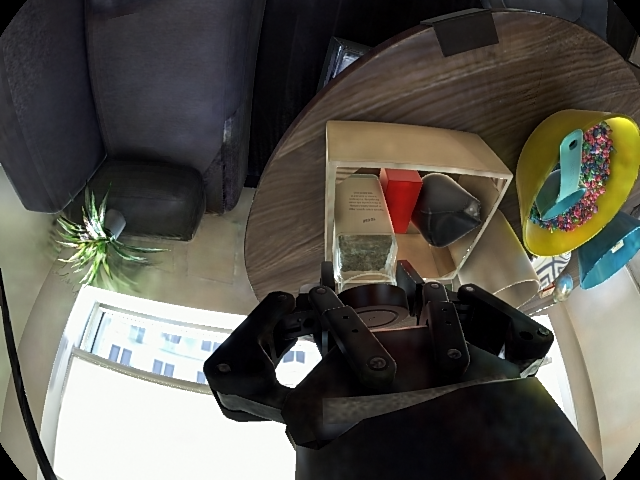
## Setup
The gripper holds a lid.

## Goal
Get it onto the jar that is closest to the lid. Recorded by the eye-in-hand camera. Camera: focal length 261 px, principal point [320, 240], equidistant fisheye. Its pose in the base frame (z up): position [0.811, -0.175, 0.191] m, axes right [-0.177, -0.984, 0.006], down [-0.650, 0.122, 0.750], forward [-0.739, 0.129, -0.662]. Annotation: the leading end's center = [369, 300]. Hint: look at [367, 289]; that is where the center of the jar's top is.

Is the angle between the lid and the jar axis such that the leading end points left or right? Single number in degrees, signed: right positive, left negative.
1
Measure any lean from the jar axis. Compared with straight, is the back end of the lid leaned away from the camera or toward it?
Away from the camera
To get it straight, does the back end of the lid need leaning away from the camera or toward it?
Toward the camera
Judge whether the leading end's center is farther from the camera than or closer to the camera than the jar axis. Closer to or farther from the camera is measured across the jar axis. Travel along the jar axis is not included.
Closer
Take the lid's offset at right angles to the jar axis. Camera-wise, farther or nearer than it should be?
Nearer
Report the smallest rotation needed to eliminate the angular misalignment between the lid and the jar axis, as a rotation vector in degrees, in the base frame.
[1, 4, 0]
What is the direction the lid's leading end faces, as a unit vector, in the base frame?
[0.08, -0.01, -1.00]
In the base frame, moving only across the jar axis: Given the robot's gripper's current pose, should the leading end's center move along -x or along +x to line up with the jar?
-x
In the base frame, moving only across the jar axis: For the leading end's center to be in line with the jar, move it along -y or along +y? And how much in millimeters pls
0.1 mm -y
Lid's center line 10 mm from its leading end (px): [371, 315]
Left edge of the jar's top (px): [338, 293]
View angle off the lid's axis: 67°
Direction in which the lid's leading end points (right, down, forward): [-0.01, -0.80, 0.60]
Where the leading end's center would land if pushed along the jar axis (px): [367, 282]
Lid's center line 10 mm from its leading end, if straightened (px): [371, 315]
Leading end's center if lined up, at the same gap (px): [370, 306]
